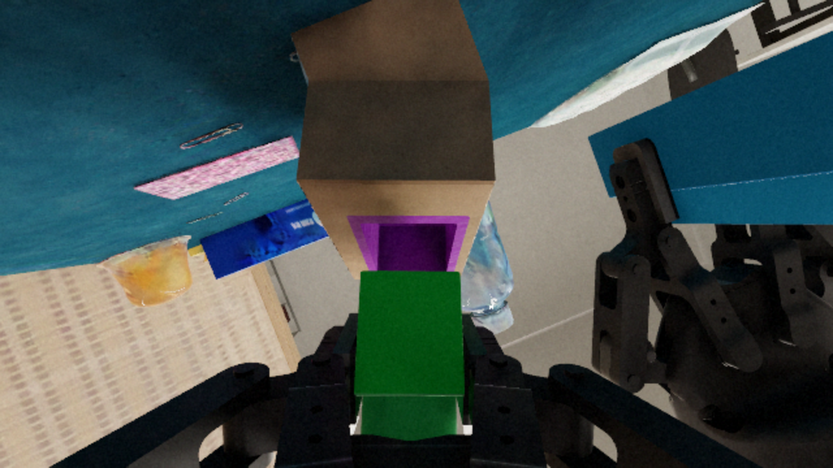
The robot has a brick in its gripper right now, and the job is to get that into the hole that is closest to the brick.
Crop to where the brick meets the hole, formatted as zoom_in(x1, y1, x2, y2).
zoom_in(140, 8, 600, 468)
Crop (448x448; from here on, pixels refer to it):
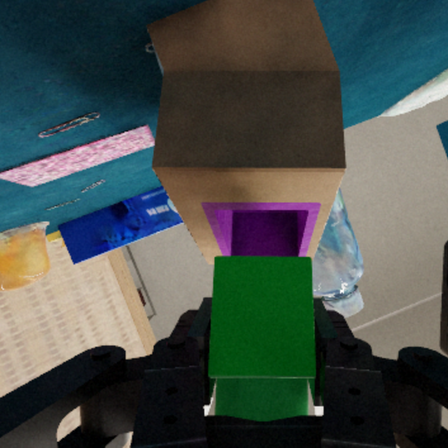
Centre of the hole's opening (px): (263, 237)
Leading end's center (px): (262, 277)
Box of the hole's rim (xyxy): [213, 209, 309, 257]
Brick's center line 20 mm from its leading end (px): (262, 331)
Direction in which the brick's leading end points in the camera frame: [0.00, -0.93, 0.36]
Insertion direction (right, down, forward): [0.01, -0.93, 0.36]
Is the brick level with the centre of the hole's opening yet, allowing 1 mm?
No
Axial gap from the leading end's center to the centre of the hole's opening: 23.1 mm
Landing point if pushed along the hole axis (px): (263, 222)
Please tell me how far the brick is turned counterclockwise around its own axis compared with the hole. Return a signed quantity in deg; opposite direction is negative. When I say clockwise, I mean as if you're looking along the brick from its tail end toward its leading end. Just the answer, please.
-2
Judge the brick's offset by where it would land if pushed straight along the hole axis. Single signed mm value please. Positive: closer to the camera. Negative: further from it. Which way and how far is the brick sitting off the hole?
20.5
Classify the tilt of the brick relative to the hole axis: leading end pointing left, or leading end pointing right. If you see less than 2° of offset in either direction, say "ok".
ok
